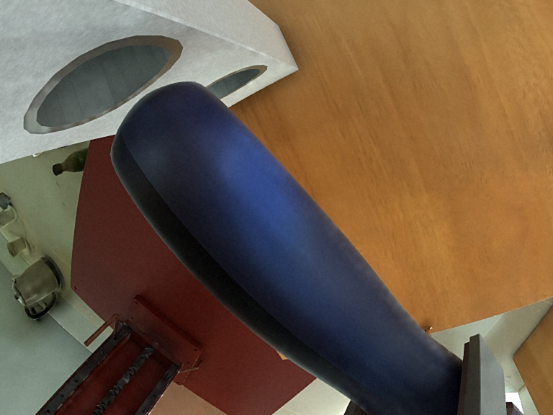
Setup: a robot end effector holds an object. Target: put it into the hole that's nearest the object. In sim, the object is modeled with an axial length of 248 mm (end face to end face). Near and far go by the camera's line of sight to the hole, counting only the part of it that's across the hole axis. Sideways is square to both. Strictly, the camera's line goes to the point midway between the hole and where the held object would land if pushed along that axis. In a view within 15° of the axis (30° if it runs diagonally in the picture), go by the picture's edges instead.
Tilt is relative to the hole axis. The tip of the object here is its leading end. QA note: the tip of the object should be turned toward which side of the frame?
Right
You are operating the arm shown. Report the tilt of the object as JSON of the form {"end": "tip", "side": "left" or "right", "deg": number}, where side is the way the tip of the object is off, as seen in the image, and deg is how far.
{"end": "tip", "side": "left", "deg": 13}
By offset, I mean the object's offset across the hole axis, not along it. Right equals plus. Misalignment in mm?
7.3 mm
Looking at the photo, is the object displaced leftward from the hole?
No
